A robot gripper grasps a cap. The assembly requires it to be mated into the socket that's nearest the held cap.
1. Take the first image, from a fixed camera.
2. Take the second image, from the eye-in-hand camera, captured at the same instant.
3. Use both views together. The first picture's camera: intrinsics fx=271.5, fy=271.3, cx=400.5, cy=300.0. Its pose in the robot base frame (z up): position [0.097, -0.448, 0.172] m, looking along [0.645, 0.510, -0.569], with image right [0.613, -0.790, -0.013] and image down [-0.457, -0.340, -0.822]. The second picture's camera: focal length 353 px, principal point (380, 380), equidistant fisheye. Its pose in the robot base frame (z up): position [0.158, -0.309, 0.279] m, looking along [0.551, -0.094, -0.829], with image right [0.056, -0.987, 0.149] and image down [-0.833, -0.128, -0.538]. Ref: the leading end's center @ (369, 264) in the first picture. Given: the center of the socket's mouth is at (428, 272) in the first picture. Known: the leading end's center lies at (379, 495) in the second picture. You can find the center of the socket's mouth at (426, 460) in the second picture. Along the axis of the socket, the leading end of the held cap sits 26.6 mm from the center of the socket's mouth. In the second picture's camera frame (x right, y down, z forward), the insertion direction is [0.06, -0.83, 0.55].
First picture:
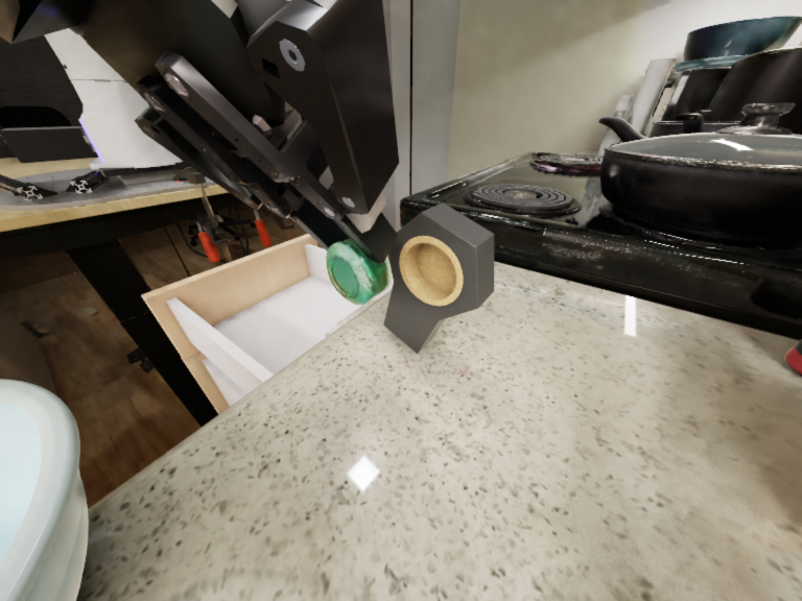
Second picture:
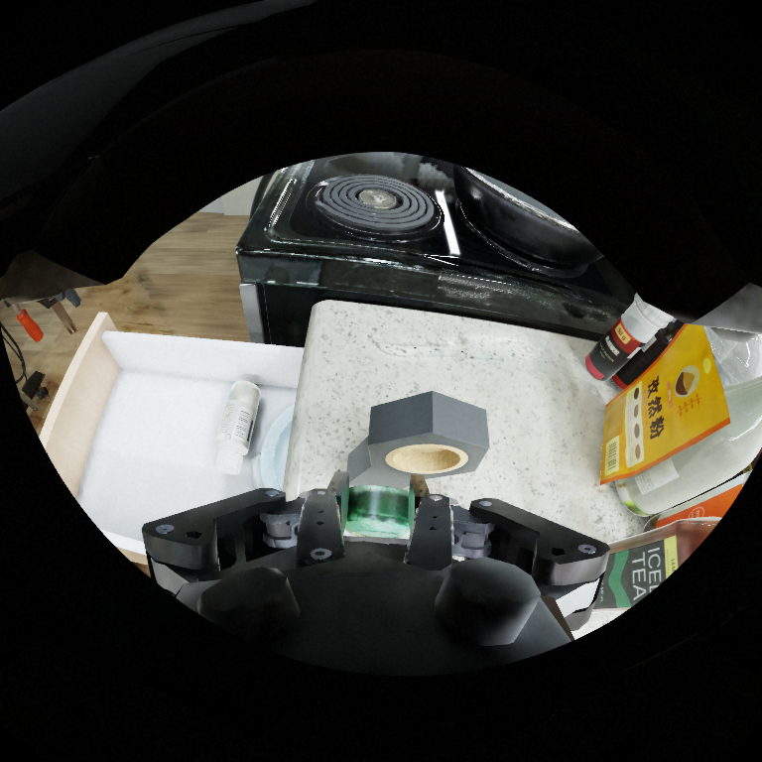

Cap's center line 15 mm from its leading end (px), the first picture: (352, 273)
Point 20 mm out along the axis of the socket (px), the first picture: (411, 285)
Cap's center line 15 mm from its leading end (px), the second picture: (377, 521)
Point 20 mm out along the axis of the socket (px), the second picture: (426, 491)
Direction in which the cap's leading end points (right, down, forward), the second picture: [0.07, -0.83, 0.55]
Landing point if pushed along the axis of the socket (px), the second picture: (382, 450)
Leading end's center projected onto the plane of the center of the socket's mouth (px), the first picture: (395, 250)
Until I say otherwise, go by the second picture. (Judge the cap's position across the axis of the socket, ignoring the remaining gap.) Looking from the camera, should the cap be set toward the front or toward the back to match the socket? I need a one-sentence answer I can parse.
It should be set toward the back.
